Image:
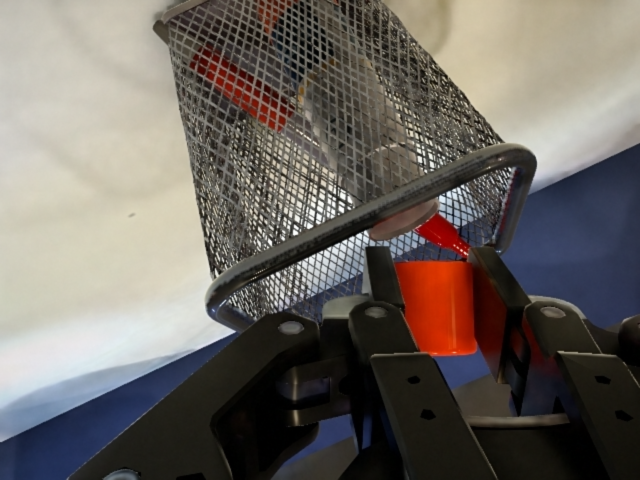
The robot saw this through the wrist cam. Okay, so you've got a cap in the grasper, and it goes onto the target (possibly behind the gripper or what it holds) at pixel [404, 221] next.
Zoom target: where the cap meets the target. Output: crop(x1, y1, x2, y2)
crop(280, 130, 550, 400)
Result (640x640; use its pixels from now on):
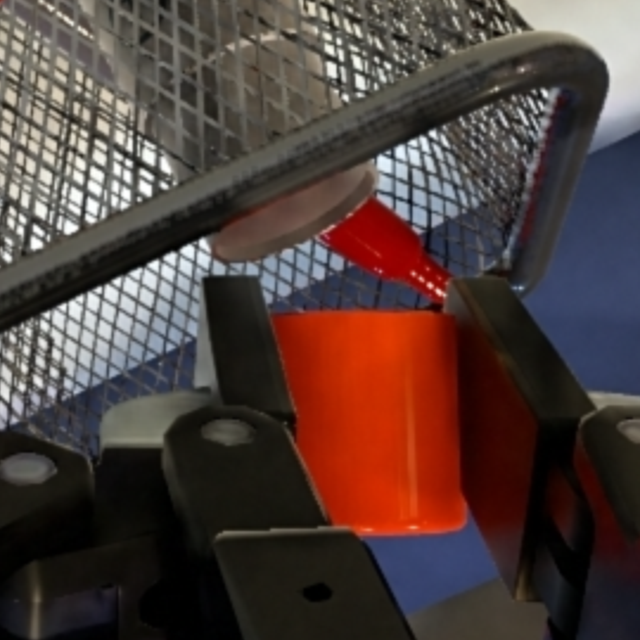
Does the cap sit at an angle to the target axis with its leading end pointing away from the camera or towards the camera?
towards
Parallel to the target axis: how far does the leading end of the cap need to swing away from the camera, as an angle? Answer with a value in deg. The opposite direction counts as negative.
10
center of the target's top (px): (295, 216)
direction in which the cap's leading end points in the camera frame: [0.00, -0.99, 0.13]
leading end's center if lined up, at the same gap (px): (348, 319)
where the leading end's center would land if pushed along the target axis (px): (294, 216)
